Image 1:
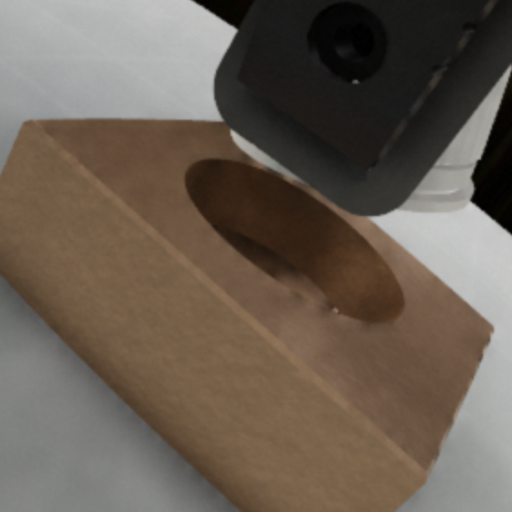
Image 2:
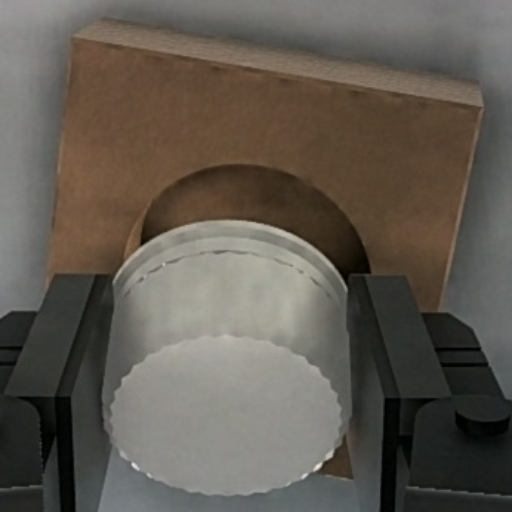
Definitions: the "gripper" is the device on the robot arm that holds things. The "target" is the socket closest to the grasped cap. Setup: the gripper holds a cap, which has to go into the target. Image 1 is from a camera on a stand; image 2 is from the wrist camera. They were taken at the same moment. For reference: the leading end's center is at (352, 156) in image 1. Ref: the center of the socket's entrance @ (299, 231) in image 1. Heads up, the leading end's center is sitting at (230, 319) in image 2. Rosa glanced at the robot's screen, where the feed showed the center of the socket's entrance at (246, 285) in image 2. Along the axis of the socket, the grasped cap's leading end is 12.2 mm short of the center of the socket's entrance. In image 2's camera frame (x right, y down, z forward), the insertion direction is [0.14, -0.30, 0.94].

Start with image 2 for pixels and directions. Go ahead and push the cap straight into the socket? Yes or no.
No. Swing the cap's back end 13° left and 14° towards the camera, pivoting on its leading end. Then slide it straight in.
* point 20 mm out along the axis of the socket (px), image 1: (390, 108)
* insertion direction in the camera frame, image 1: [-0.55, 0.69, 0.47]
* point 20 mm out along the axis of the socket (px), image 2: (224, 342)
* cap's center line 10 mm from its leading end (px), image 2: (229, 372)
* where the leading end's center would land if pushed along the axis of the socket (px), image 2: (243, 286)
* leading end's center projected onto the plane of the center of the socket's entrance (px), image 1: (299, 229)
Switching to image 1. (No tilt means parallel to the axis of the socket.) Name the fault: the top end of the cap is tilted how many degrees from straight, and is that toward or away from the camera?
6 degrees toward the camera
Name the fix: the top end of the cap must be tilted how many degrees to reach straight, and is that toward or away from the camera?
6 degrees away from the camera
